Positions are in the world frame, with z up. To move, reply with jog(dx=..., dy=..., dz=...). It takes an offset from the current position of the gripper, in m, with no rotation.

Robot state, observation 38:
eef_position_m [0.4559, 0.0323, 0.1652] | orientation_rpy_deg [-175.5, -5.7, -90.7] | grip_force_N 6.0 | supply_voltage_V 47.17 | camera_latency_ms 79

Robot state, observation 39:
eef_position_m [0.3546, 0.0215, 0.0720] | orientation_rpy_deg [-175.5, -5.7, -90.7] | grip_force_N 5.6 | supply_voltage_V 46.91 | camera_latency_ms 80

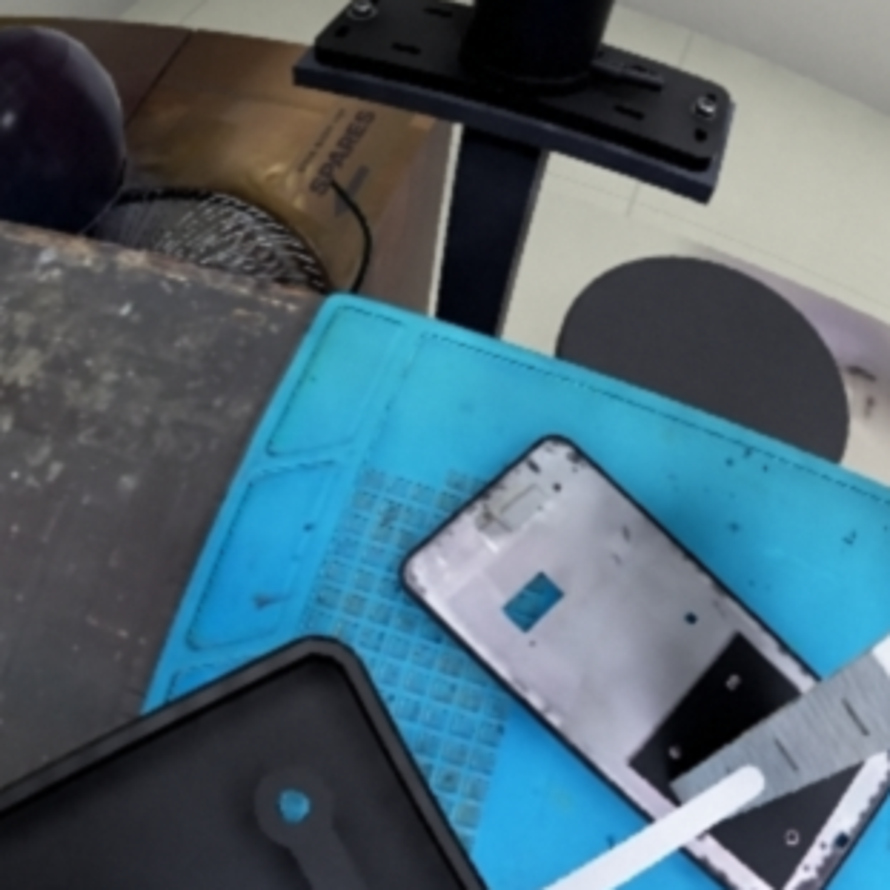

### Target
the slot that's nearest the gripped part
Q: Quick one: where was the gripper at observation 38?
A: [0.4559, 0.0323, 0.1652]

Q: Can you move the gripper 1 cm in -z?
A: jog(dx=0.0000, dy=0.0000, dz=-0.0100)
